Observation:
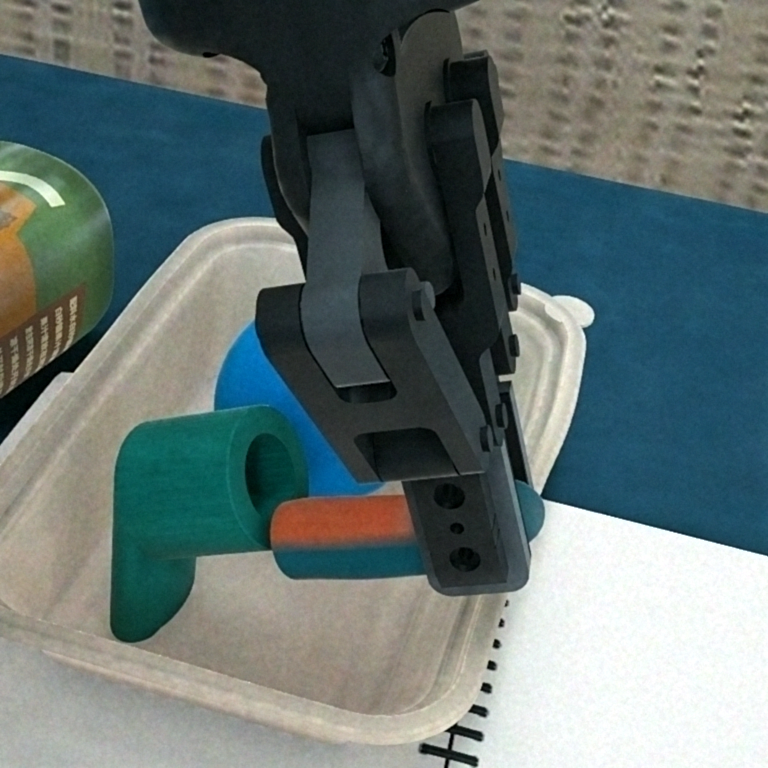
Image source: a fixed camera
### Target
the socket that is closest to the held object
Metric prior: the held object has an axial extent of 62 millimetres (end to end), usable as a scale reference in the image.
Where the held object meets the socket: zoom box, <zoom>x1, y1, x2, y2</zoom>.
<zoom>150, 370, 540, 760</zoom>
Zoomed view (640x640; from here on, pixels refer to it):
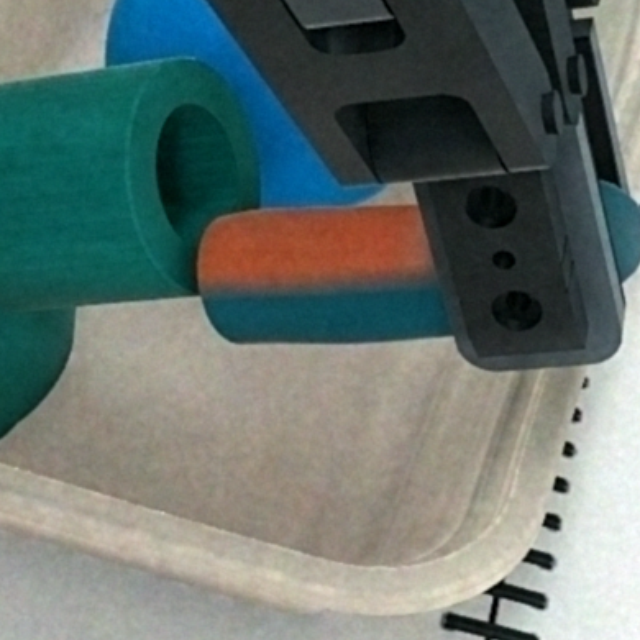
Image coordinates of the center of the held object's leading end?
[231, 278]
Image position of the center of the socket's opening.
[197, 175]
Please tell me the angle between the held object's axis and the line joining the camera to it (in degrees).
59
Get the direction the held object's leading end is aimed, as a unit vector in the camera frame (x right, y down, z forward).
[-0.89, 0.12, 0.45]
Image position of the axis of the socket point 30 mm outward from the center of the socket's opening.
[380, 154]
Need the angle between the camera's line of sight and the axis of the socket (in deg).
57
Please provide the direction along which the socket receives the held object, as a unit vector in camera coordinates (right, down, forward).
[-0.87, 0.13, 0.47]
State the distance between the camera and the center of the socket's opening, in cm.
32.6 cm
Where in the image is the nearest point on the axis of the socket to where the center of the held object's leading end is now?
[217, 172]
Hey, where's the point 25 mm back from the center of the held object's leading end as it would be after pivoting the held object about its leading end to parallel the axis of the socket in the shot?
[385, 264]
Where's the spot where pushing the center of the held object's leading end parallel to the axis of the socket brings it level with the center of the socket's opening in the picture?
[212, 279]
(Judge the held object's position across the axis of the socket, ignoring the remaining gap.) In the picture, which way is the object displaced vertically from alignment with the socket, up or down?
Down
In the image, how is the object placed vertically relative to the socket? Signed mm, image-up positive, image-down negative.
-15 mm
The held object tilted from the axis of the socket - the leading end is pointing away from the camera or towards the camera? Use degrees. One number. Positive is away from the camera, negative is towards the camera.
-1
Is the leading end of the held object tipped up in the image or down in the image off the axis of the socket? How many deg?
1 degree up
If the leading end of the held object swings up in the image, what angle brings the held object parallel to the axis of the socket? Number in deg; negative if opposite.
-1
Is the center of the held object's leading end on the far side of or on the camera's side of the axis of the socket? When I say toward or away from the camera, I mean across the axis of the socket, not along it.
Far side
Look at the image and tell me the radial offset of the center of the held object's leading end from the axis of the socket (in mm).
15
